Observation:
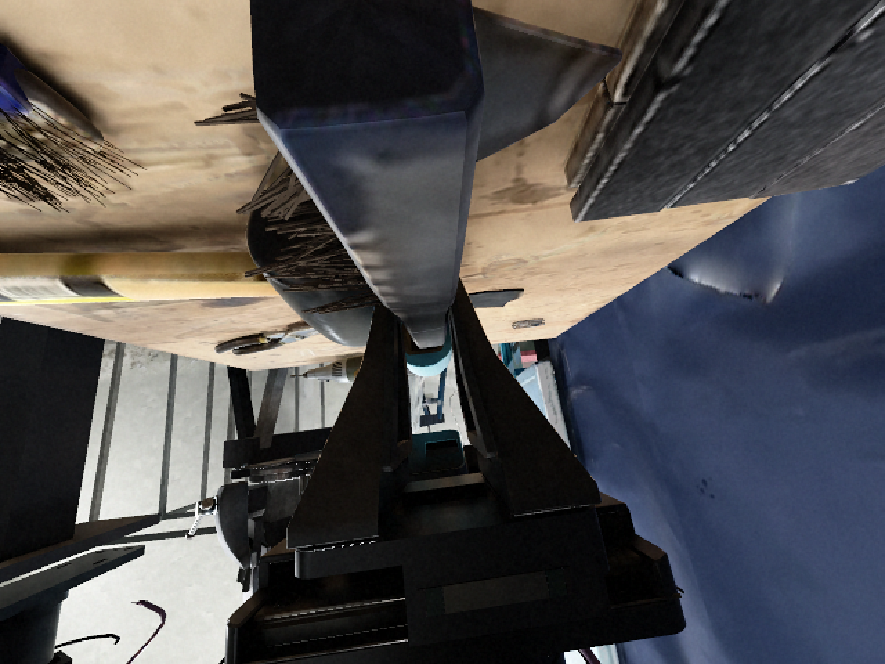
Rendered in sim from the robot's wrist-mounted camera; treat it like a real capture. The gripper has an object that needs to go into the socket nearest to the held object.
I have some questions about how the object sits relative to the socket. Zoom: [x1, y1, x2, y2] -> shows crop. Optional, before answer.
[340, 250, 480, 390]
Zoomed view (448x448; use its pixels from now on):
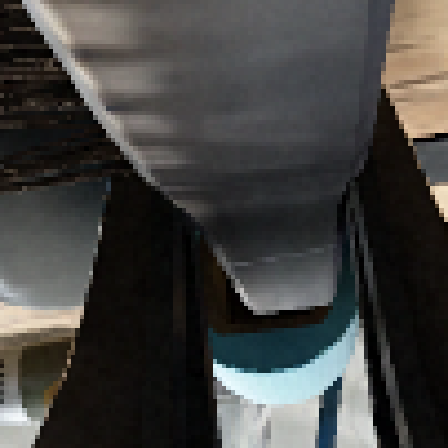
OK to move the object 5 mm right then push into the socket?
Not yet. That move goes the wrong way. Swing the object's tail end 5° up in the image, pivoting on its leading end. Move the object 5 mm left. Then guide it straight in.
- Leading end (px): (287, 269)
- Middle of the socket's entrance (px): (263, 273)
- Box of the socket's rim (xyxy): [208, 222, 320, 325]
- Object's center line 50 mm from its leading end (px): (277, 220)
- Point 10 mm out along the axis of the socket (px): (260, 262)
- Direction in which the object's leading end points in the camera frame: [-0.01, 0.17, 0.99]
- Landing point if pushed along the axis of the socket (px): (288, 275)
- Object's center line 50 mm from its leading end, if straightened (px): (274, 197)
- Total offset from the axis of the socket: 5 mm
